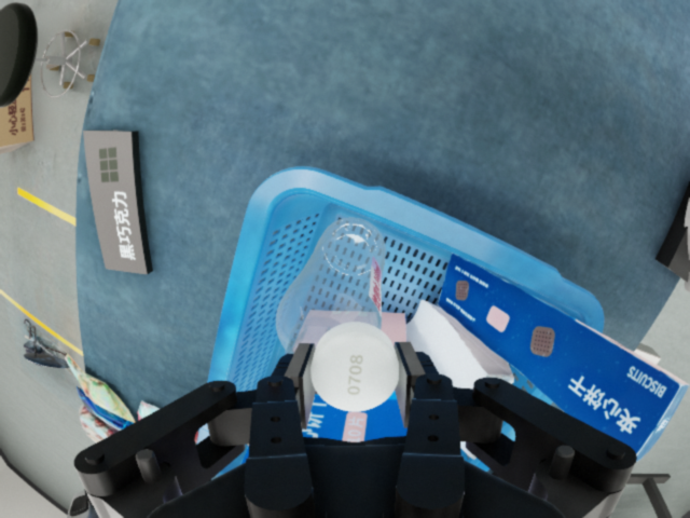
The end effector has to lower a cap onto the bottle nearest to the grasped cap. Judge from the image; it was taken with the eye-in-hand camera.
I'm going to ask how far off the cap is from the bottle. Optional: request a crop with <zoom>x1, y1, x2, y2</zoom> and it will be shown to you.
<zoom>230, 210, 510, 490</zoom>
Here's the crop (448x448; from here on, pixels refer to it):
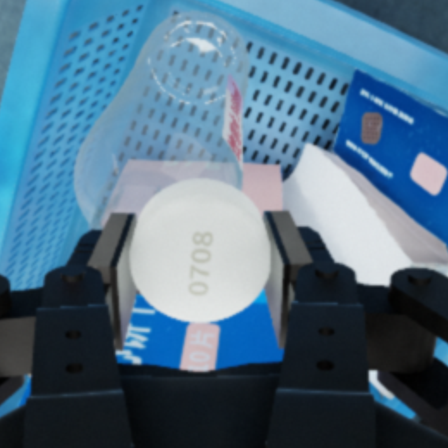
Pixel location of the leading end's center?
x=200, y=238
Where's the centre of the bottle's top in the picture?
x=136, y=247
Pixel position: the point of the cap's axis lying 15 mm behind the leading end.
x=200, y=261
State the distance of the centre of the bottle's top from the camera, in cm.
16.9 cm
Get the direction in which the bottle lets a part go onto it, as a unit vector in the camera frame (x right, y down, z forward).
[0.13, -0.35, 0.93]
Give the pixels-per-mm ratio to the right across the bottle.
3.4
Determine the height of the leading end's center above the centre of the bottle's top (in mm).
4.9 mm
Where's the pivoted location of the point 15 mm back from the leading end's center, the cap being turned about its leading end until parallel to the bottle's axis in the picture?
x=193, y=273
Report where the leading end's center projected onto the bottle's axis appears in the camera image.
x=133, y=257
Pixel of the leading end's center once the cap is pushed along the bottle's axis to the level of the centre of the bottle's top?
x=202, y=228
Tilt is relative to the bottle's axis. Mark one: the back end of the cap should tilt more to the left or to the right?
left
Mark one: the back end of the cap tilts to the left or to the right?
right
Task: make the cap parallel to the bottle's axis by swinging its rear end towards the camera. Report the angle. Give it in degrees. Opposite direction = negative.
-15
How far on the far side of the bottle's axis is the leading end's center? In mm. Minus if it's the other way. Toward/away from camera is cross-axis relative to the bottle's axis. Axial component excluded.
-12.9
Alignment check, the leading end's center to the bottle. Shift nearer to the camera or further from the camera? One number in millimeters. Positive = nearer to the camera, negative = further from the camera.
-12.9
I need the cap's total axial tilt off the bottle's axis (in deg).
15°
